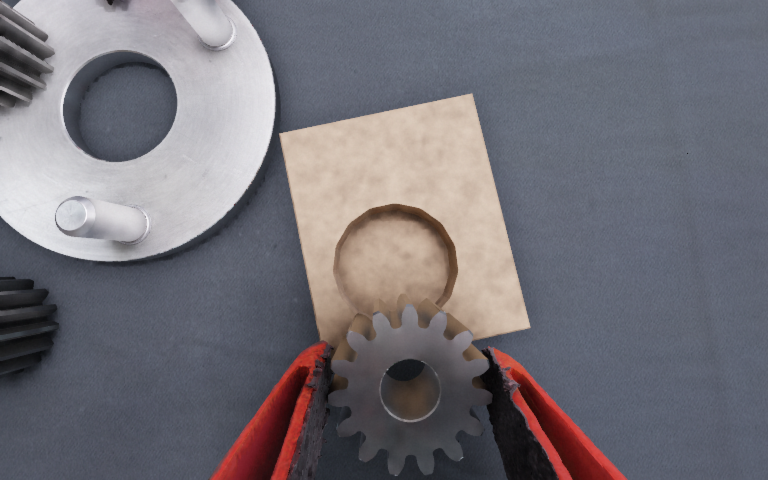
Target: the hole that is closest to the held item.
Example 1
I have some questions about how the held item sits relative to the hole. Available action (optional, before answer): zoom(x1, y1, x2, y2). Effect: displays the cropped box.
zoom(190, 60, 610, 480)
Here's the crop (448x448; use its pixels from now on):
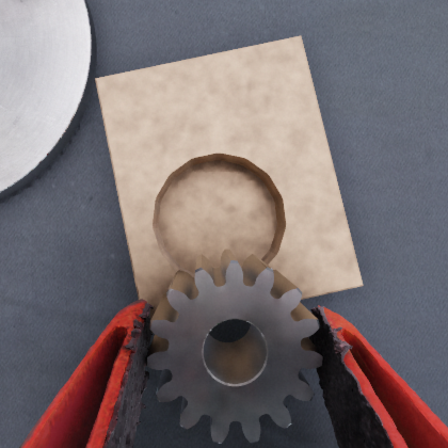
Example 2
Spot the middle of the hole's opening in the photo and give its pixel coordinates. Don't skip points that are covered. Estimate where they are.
[219, 219]
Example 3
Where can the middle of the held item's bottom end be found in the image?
[227, 317]
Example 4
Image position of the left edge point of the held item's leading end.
[159, 317]
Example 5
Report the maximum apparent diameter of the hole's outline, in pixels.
133
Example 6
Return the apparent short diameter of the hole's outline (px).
132
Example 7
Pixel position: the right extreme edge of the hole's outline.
[286, 219]
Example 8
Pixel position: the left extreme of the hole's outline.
[152, 219]
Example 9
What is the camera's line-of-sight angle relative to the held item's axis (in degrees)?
18
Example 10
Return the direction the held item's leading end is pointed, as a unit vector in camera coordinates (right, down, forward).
[-0.01, 0.06, 1.00]
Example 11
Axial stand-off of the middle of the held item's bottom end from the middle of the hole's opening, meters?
Unclear when looking along the axis: roughly 0.0000 to 0.0050 m. A side view would settle it.
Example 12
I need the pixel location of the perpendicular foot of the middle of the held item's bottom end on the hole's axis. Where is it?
[219, 219]
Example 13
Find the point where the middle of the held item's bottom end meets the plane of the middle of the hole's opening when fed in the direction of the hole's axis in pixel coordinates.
[226, 314]
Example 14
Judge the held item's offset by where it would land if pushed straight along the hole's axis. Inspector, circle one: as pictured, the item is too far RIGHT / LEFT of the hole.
Right
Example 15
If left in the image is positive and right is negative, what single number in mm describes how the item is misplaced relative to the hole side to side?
-2.4 mm
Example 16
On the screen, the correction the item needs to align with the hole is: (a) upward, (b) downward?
(a) upward
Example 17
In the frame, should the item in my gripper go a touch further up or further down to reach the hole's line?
up
